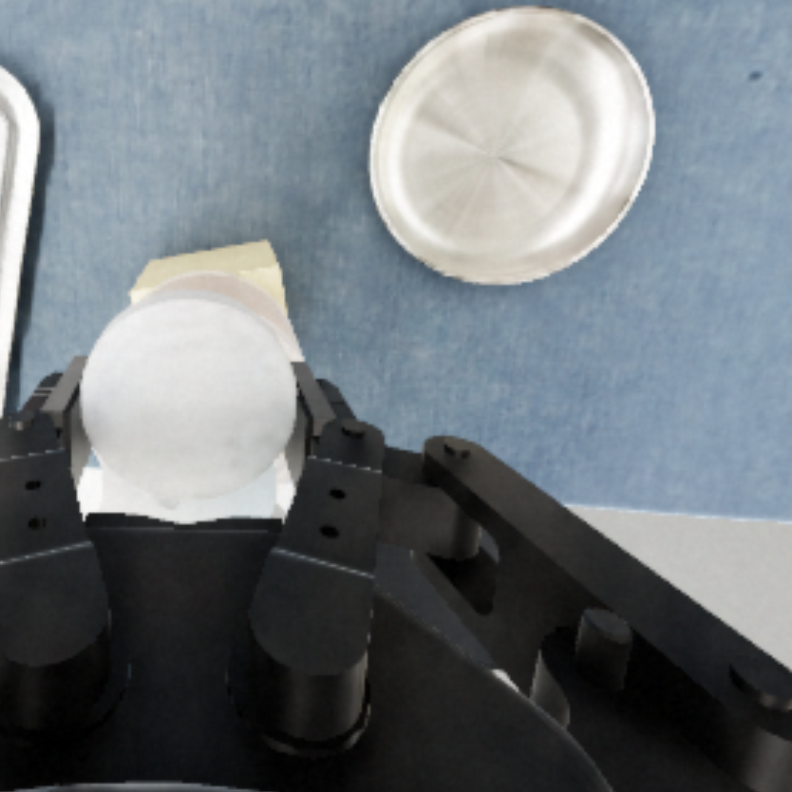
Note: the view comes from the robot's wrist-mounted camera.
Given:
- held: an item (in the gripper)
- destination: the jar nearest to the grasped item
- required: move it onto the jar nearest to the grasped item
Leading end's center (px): (188, 387)
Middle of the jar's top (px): (188, 485)
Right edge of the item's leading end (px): (289, 397)
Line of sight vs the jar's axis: 35°
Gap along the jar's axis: 2.3 mm
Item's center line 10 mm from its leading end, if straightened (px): (186, 405)
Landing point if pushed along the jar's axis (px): (189, 383)

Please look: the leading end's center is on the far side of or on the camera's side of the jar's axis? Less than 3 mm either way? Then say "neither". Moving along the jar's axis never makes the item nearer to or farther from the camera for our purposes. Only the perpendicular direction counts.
Camera's side

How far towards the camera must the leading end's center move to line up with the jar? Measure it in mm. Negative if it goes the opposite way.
-29.9
